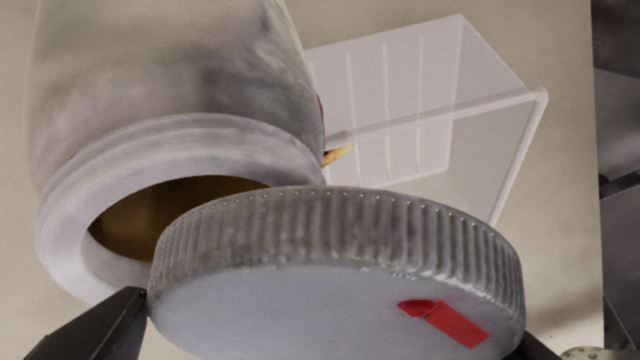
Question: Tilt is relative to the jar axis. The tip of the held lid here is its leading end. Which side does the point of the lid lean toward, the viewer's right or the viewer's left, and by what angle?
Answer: The viewer's right, 17°
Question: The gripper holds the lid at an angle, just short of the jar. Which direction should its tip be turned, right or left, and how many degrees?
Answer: Left, 17 degrees
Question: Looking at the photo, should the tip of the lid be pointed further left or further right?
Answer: It should be pointed further left.
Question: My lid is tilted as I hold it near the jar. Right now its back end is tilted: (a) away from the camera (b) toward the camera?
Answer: a
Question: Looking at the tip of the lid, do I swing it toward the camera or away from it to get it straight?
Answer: Away
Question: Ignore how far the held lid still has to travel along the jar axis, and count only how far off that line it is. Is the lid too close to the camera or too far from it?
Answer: Too close
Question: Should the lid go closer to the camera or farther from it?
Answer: Farther
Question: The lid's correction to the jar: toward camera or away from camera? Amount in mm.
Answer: Away from camera, 3.7 mm.
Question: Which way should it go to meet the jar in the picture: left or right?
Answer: Left
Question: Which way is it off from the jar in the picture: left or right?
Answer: Right
